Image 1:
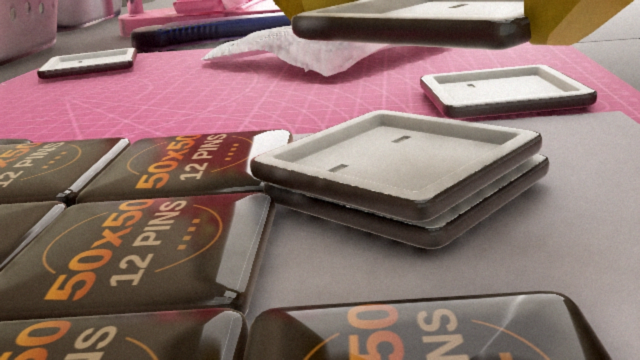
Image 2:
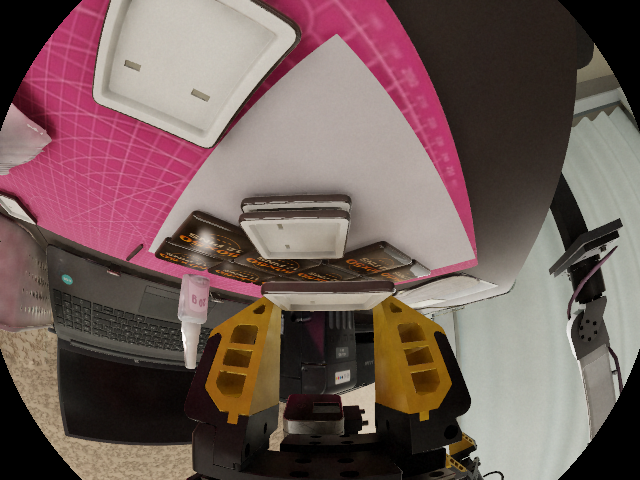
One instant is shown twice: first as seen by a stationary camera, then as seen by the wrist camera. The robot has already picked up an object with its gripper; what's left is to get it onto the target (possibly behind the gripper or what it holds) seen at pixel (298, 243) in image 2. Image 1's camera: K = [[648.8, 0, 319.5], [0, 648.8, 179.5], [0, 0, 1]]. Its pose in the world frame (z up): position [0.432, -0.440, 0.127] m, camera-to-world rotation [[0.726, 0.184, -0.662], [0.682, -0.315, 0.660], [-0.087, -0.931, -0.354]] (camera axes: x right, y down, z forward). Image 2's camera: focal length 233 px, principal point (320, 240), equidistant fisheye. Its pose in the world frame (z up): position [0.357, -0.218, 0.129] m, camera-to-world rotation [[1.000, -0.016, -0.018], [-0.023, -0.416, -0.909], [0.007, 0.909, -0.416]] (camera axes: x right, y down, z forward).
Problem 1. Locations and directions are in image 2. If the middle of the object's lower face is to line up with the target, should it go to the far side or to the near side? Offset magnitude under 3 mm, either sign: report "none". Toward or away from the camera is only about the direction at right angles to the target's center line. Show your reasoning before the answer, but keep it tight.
Image 2: leading end at (327, 291), target at (298, 243)
Image 1: leading end at (457, 30), target at (395, 145)
Let g be the gap along the axis, d the offset away from image 2's camera, and s the offset to the right in image 2
s ≈ 14.3 mm
In image 2 it looks 21.5 mm out along the axis: 0.92 g + 0.4 d - 0.03 s = 21.5
In image 1 it looks 13.9 mm across the axis (right is positive): -0.66 d + 0.75 s = 13.9
Solving: g = 25.9 mm, d = -4.8 mm
Answer: Far side
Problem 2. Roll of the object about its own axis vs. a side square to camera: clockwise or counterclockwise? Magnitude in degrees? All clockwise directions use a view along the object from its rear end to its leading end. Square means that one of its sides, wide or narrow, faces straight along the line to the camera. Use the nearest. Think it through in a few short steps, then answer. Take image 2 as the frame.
Across its leading end, its midline runs from (276, 290) to (377, 289)
Square to the camera, that would run from (277, 291) to (377, 289)
So it's rolled about 1° clockwise
Answer: 1 deg clockwise
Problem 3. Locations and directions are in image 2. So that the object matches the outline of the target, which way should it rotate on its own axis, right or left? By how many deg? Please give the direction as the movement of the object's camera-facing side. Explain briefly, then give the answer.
Across its leading end, its midline runs from (276, 290) to (377, 289)
Matched to the target, that would run from (276, 290) to (377, 289)
So it's rolled about 0°
Answer: 0 deg
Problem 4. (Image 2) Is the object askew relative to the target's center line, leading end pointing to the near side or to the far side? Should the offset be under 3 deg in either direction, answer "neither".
neither
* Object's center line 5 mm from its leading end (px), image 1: (457, 5)
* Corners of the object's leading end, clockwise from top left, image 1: (297, 46), (427, 12), (618, 14), (506, 59)
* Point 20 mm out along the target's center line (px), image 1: (391, 58)
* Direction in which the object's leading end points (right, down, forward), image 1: [0.09, 0.93, 0.35]
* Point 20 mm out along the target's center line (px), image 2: (297, 280)
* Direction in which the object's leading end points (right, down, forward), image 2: [0.00, -0.91, 0.41]
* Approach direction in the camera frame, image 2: [-0.01, -0.91, 0.42]
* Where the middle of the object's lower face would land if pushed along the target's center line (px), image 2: (326, 239)
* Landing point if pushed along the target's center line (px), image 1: (459, 149)
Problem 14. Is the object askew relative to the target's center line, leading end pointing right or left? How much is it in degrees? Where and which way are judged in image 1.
0 deg
